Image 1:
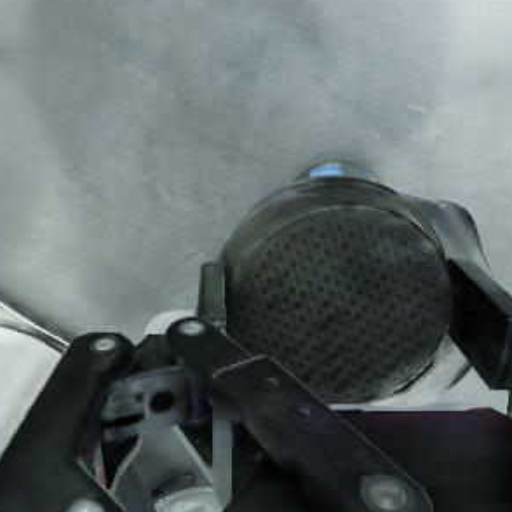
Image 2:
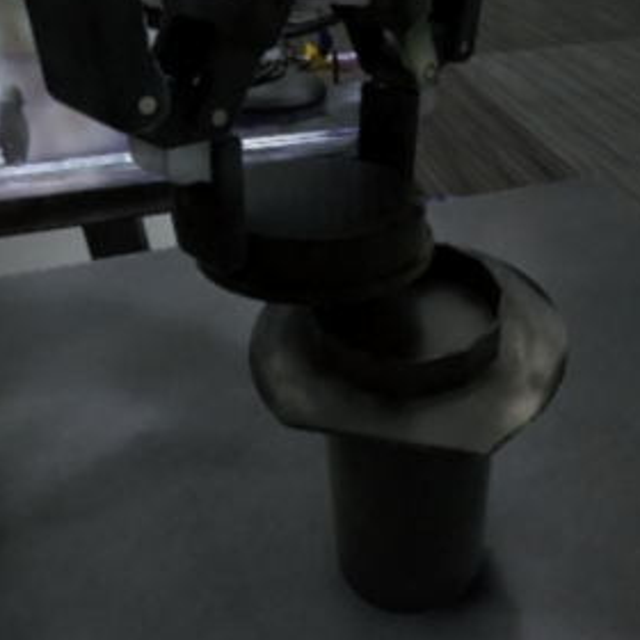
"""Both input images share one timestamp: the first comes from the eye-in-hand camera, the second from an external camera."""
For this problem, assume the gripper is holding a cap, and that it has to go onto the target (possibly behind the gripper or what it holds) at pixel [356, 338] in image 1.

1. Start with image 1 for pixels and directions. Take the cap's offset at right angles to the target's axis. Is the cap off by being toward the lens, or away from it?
Toward the lens, 29.4 mm.

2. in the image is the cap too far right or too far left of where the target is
too far left

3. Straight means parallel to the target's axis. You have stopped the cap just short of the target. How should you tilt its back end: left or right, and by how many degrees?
Left, 8°

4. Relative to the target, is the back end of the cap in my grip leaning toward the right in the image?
Yes
